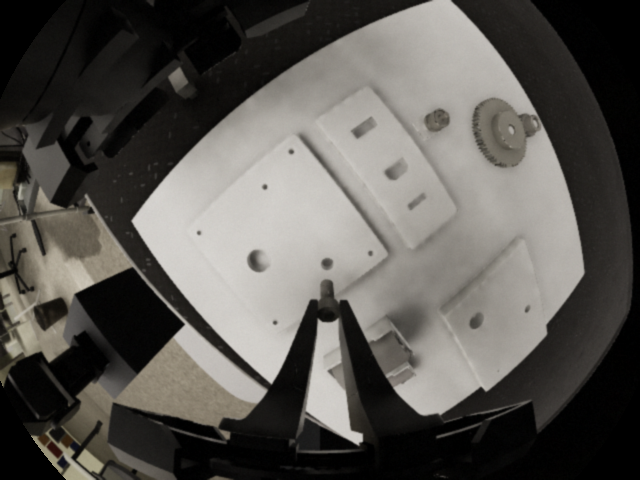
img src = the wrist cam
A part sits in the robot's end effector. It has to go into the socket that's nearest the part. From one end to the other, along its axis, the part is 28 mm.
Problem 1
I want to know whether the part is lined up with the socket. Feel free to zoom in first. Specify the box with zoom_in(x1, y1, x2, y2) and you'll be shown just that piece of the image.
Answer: zoom_in(260, 240, 360, 340)
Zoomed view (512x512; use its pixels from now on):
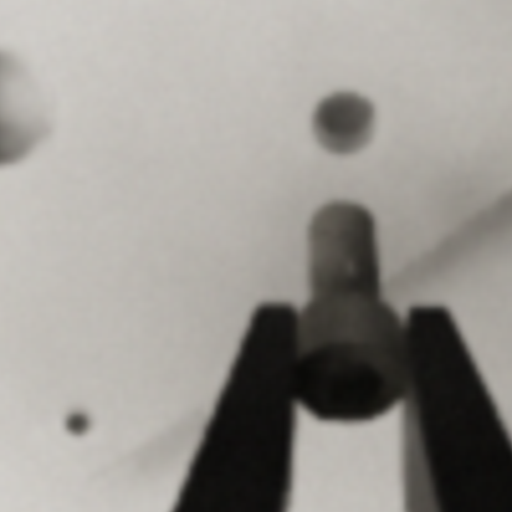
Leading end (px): (341, 224)
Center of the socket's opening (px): (345, 123)
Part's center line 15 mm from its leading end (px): (345, 303)
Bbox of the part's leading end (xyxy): [308, 198, 374, 250]
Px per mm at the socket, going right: 7.2
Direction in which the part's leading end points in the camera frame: [-0.01, -0.45, 0.89]
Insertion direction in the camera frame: [0.00, -0.18, 0.98]

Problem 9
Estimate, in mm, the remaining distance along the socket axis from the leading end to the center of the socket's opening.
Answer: Hard to tell at this size: about 12 to 30 mm. A closer look would settle it.
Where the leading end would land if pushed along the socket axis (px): (337, 174)
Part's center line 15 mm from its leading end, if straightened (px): (345, 271)
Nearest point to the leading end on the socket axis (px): (350, 168)

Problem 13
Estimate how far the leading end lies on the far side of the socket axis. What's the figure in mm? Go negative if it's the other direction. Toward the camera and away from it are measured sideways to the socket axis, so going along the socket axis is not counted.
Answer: +7.2

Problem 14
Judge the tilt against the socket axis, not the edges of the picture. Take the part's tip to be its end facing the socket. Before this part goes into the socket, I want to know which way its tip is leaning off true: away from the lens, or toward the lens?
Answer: Toward the lens
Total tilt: 16°
